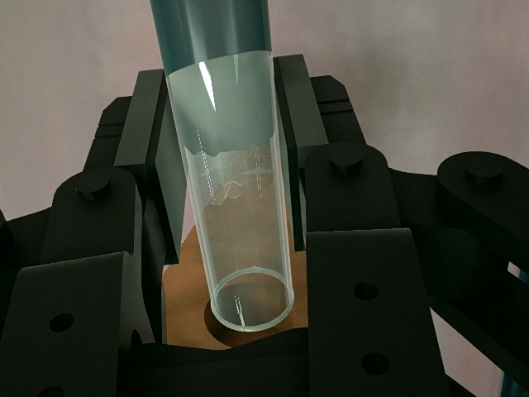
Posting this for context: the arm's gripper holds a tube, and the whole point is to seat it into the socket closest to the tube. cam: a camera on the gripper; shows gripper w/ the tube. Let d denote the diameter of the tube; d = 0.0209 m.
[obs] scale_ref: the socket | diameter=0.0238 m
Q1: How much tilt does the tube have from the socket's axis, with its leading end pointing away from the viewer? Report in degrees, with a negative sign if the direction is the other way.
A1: 2
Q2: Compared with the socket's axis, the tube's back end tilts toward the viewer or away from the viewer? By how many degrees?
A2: 2° toward
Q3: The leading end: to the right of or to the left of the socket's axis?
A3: Right
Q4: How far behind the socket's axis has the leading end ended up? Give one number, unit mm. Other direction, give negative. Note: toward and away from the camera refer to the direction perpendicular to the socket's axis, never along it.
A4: -1.9
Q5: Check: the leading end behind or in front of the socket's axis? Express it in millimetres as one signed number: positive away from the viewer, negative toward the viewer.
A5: -1.9
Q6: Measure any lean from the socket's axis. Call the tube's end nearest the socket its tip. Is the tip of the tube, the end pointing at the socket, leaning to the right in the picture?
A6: Yes
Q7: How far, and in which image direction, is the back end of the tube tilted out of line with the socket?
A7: 6° to the left
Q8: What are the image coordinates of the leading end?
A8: (252, 300)
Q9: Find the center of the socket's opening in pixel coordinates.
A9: (250, 314)
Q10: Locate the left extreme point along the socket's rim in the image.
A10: (203, 313)
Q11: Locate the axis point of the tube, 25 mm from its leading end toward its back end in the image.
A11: (241, 223)
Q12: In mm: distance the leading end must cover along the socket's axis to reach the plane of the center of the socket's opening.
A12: 6.9 mm
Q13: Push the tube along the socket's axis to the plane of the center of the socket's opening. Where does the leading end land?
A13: (252, 319)
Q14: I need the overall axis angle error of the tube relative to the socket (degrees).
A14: 7
